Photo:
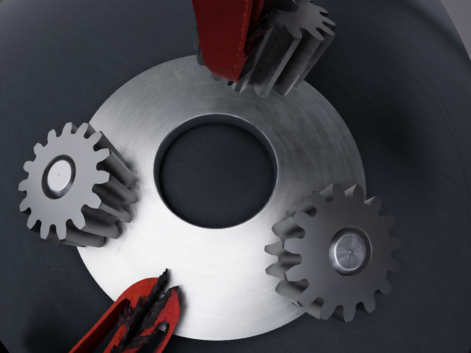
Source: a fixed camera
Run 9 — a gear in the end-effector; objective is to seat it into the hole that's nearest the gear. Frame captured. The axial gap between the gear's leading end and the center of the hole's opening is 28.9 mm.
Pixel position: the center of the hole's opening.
(215, 164)

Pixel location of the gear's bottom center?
(250, 54)

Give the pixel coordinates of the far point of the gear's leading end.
(251, 26)

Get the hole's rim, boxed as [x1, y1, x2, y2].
[154, 113, 277, 227]

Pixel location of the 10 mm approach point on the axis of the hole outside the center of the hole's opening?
(215, 153)

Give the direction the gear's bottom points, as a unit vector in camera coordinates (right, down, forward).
[-0.25, 0.32, 0.91]

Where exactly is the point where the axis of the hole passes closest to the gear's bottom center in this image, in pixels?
(214, 125)

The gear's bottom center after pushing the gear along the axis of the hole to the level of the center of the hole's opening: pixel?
(243, 101)

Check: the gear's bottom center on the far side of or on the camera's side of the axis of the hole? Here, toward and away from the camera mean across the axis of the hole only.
far side

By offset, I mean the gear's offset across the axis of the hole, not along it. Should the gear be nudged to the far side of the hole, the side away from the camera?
No

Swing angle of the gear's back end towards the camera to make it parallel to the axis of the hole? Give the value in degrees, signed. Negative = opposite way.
0

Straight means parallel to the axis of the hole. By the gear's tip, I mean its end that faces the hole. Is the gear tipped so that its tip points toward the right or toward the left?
Its tip points toward the left.
